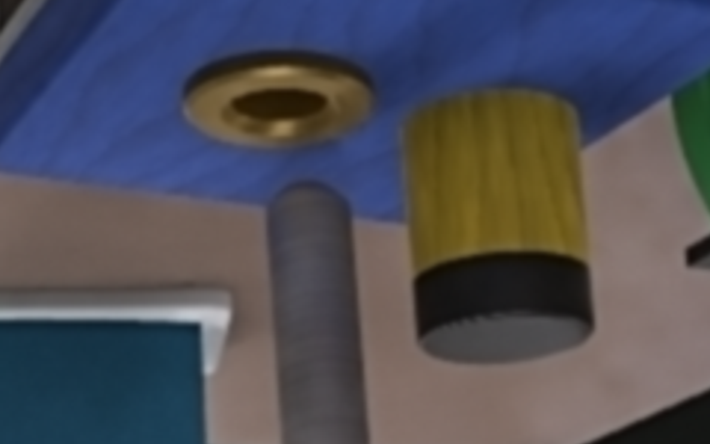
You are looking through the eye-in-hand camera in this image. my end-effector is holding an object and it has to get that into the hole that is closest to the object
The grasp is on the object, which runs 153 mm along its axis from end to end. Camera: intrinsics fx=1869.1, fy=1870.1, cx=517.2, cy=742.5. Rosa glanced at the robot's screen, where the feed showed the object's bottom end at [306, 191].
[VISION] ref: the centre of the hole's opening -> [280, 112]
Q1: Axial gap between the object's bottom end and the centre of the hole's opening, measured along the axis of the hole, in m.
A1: 0.004 m
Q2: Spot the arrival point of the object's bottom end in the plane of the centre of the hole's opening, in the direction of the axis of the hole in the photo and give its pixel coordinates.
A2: [303, 144]
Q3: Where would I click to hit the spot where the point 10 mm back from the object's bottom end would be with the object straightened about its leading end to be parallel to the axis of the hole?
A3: [314, 296]
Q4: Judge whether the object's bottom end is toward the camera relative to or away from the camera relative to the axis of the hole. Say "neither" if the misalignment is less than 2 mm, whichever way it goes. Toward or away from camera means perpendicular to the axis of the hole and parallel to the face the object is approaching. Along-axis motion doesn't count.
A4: Away
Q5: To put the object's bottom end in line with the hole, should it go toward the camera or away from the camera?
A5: Toward
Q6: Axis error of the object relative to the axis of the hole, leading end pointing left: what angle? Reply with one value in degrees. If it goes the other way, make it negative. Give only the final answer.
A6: 0
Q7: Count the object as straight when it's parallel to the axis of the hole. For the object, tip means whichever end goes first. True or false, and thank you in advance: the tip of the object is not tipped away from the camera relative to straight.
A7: False
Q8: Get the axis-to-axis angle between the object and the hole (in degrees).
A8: 7°
